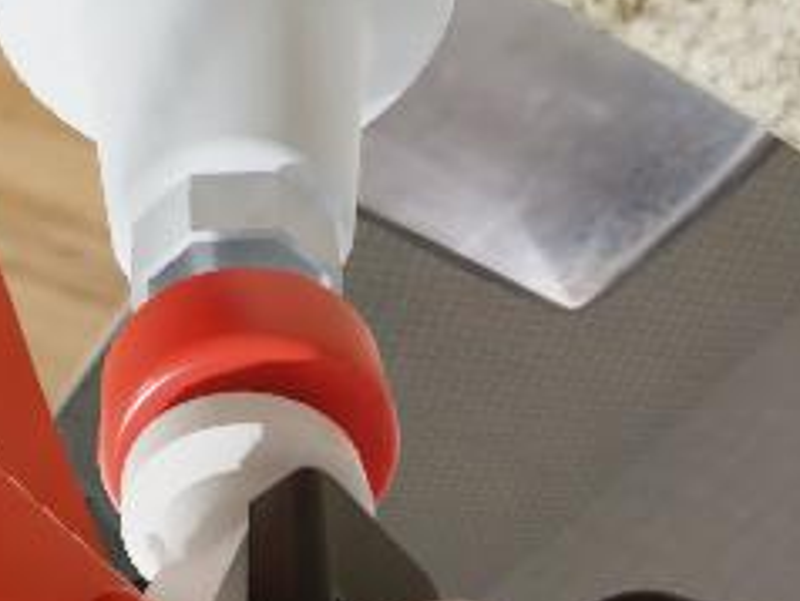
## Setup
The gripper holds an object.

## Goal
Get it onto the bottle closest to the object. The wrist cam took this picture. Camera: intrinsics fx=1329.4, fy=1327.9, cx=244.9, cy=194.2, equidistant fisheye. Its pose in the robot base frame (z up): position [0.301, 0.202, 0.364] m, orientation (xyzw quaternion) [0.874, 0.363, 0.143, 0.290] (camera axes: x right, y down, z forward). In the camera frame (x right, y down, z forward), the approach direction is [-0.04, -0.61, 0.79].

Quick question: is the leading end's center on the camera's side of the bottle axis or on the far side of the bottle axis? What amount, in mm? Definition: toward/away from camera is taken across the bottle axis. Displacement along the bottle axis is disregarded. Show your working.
Leading end at [242, 389], bottle at [237, 310]
Gap along the axis ≈ 11.7 mm
Pushed straight on, it lands at [239, 321]
Its miss has a component of 11.1 px away from the camera
Scale that way ≈ 5.92 px/mm
Offset = 11.1 / 5.92 = 1.9 mm
So: far side, 1.9 mm
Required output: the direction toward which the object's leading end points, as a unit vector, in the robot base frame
[0.12, -0.16, -0.98]
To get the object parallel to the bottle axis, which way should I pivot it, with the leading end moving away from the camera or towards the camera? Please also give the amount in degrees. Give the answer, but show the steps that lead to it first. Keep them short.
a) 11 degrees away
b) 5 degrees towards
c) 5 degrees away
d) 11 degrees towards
If it were straight, the object would be seen about 46° from end-on
It's seen about 35° from end-on
Its tail end leans 46 - 35 = 11° towards the camera, so its leading end points away from the camera
So: d
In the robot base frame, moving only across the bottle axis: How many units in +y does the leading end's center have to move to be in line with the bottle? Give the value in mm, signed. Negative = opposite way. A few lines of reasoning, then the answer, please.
Move right ≈ -0.2 mm, along [0.67, 0.74, 0.00]
Move away from the camera ≈ -1.9 mm, along [0.74, -0.67, 0.00]
y: -0.2 × 0.74 + -1.9 × -0.67 = 1.1 mm
So: 1.1
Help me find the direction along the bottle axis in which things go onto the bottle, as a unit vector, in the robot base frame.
[0.00, 0.00, -1.00]
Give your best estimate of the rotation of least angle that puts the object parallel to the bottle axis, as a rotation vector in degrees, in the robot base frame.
[9, 7, 0]
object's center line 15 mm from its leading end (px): [252, 466]
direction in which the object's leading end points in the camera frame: [-0.07, -0.44, 0.90]
